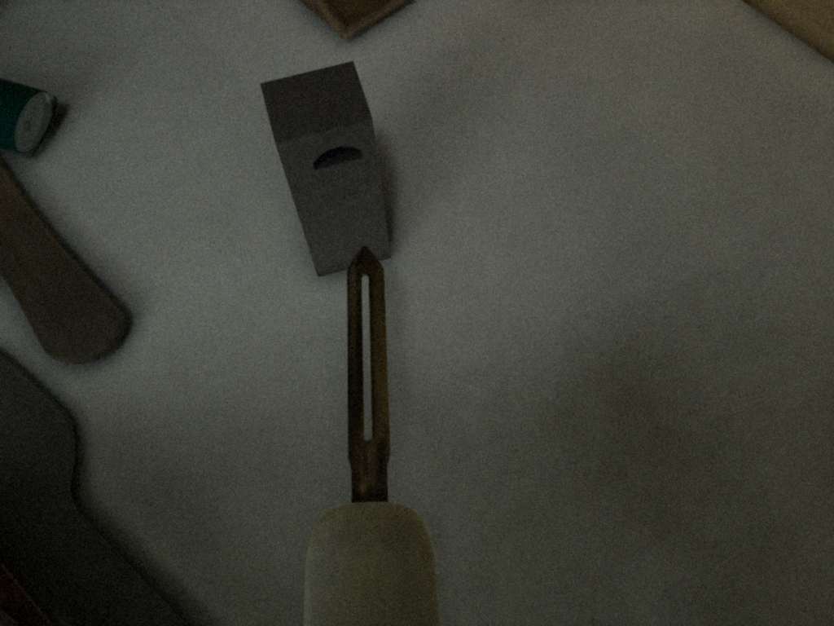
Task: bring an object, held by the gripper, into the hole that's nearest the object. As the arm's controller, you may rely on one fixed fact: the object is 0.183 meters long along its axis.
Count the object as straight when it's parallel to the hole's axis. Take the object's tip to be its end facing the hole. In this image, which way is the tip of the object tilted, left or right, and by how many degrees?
Right, 13 degrees
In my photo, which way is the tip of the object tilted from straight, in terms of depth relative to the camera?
Away from the camera
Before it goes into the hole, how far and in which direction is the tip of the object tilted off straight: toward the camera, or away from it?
2° away from the camera
